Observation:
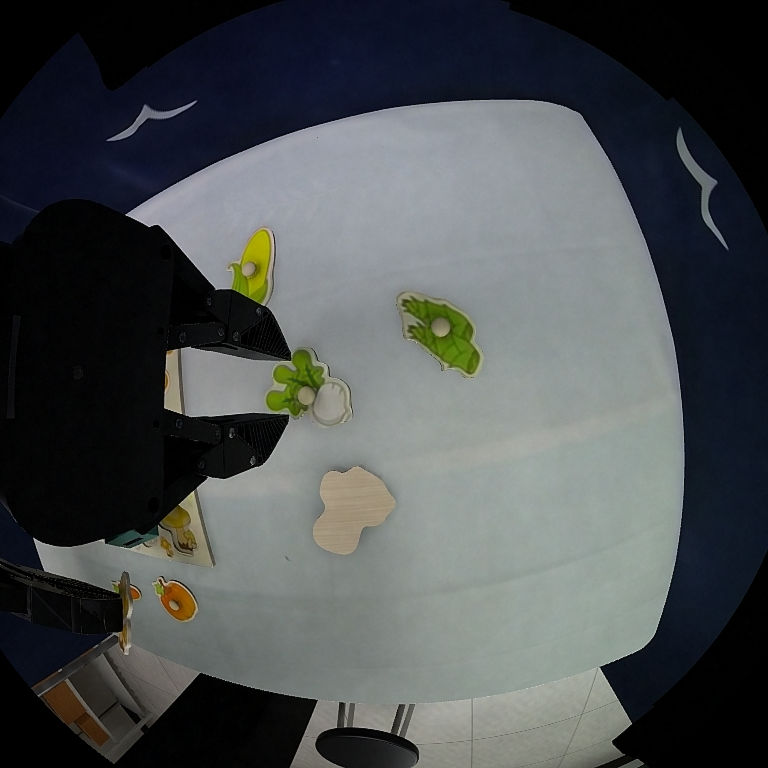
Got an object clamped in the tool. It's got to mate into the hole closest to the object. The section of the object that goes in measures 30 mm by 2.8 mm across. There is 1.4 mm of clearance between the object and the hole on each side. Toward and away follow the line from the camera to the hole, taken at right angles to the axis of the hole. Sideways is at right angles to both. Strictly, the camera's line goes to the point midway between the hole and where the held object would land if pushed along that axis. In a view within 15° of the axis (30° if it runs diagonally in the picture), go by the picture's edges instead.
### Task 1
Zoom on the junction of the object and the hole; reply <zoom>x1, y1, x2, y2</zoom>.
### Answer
<zoom>0, 480, 190, 670</zoom>
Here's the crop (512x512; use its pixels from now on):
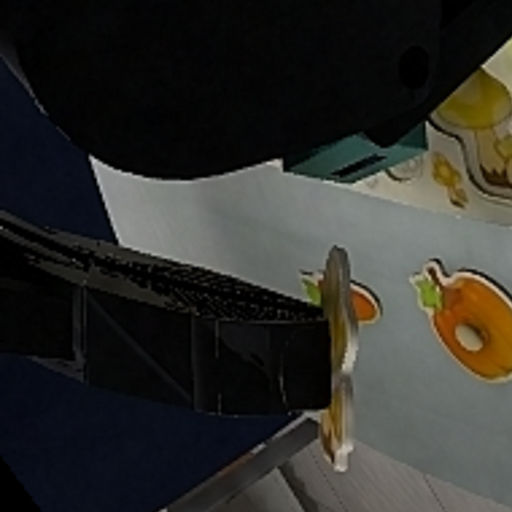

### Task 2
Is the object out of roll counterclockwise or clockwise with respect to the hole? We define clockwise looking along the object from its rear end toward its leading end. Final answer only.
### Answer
Counterclockwise

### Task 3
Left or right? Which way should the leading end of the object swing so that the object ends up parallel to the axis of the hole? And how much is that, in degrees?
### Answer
Left, 8 degrees

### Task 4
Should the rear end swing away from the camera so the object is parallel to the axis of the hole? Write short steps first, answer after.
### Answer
If it were straight, the object would be seen about 81° from end-on
It's seen about 69° from end-on
Its rear end leans 81 - 69 = 12° toward the camera, so its leading end points away from the camera
Answer: Yes
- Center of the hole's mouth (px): [357, 166]
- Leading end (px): [335, 248]
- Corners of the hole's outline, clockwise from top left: [329, 174], [373, 154], [388, 157], [343, 177]
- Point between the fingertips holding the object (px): [325, 354]
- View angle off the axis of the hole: 76 degrees
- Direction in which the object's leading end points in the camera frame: [-0.37, -0.58, 0.73]
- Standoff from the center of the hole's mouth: 28.4 mm
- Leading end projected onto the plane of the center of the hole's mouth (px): [327, 157]
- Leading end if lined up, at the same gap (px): [367, 254]
